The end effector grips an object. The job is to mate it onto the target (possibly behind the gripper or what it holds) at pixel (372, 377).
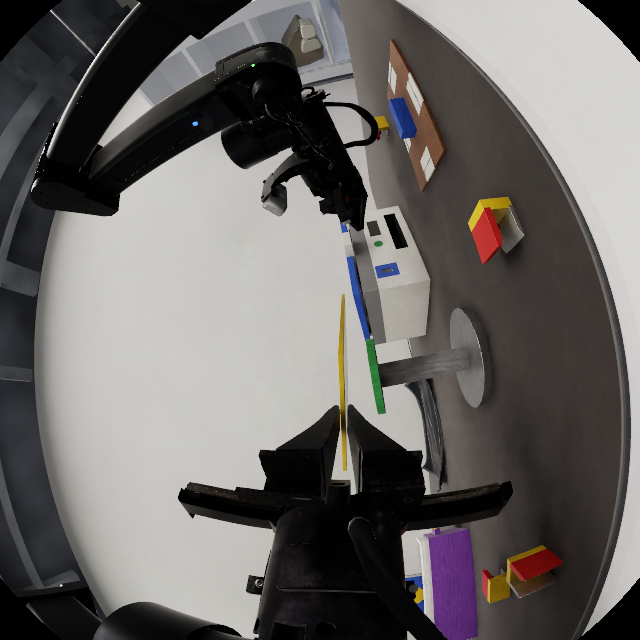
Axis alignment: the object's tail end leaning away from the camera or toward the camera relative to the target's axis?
Toward
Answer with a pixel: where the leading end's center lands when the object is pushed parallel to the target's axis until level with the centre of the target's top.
(370, 367)
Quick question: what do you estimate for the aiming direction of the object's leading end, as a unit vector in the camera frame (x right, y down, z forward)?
[0.99, -0.04, -0.11]
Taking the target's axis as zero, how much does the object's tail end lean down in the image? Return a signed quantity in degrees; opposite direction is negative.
-8.0
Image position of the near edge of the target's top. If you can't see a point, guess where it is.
(371, 378)
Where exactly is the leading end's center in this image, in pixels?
(346, 371)
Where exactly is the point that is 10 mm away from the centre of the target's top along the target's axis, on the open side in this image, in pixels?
(362, 378)
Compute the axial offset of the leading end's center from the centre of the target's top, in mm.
21.5 mm
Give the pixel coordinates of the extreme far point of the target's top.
(373, 376)
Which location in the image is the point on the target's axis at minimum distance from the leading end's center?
(350, 380)
